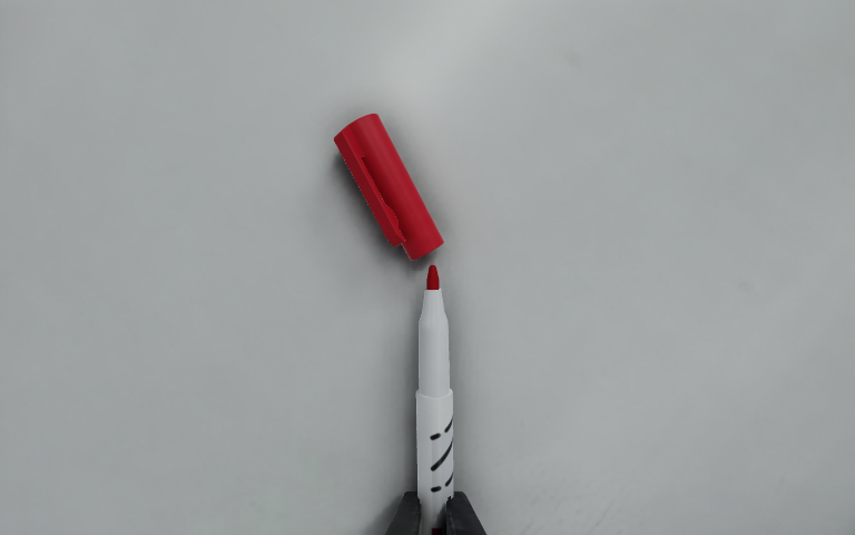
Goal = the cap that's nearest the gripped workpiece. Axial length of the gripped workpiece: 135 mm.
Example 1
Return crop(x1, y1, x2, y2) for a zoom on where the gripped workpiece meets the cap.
crop(380, 220, 560, 400)
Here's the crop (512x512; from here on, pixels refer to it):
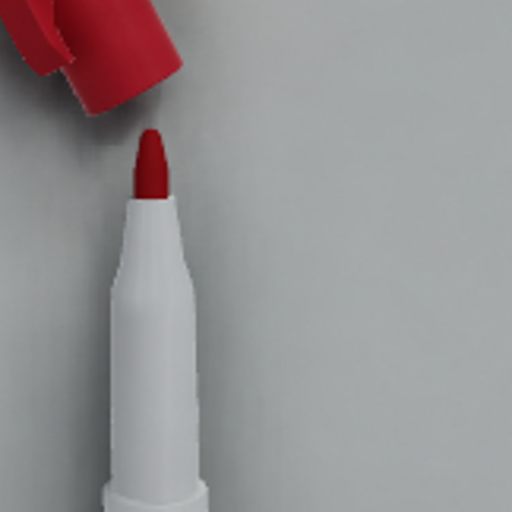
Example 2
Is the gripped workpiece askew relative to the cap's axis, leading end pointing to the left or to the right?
Right
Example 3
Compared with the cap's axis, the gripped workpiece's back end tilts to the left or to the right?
Left
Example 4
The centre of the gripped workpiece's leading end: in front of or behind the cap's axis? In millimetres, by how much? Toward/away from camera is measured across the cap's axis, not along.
Unclear from this view: somewhere between 15.0 mm in front and 3.0 mm behind. A closer look or another angle would help.
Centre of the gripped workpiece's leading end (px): (150,127)
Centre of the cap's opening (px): (137,90)
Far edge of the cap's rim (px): (135,87)
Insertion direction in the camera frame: [-0.48, -0.87, -0.10]
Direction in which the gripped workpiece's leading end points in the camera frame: [-0.01, -0.99, -0.10]
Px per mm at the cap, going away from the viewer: 0.8
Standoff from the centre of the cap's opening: 3.2 mm
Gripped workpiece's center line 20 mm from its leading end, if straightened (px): (250,308)
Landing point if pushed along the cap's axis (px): (134,98)
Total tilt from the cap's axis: 28.0°
